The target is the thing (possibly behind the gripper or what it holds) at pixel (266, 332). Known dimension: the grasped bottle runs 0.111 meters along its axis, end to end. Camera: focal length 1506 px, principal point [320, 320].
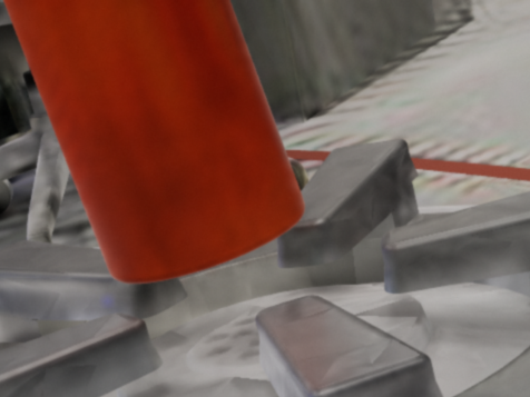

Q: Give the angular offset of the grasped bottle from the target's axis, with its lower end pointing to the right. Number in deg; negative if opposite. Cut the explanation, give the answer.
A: 5.0
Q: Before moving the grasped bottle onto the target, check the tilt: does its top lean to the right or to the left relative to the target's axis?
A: Left
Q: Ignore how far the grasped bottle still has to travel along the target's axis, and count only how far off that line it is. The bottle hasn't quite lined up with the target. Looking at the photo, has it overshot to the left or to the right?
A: It has overshot to the left.
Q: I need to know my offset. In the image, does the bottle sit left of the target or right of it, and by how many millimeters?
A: Left of it, 6 mm
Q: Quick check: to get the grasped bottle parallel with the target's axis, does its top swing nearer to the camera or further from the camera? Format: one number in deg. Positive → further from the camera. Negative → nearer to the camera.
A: -2.5
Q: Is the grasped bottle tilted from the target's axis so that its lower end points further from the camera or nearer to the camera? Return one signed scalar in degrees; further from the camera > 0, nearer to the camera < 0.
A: -2.5
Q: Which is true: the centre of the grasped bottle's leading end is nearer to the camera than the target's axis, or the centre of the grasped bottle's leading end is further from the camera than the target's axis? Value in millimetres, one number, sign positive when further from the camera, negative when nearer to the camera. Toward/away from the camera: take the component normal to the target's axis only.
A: 1
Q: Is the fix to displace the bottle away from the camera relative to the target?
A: No
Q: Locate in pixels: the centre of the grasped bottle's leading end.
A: [210, 244]
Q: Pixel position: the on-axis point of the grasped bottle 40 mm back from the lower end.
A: [129, 22]
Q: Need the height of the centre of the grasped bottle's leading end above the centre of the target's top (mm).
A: 18 mm
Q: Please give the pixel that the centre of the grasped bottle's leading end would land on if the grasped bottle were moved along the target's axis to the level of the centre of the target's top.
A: [234, 337]
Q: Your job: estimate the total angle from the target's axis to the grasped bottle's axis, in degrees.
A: 5.6 degrees
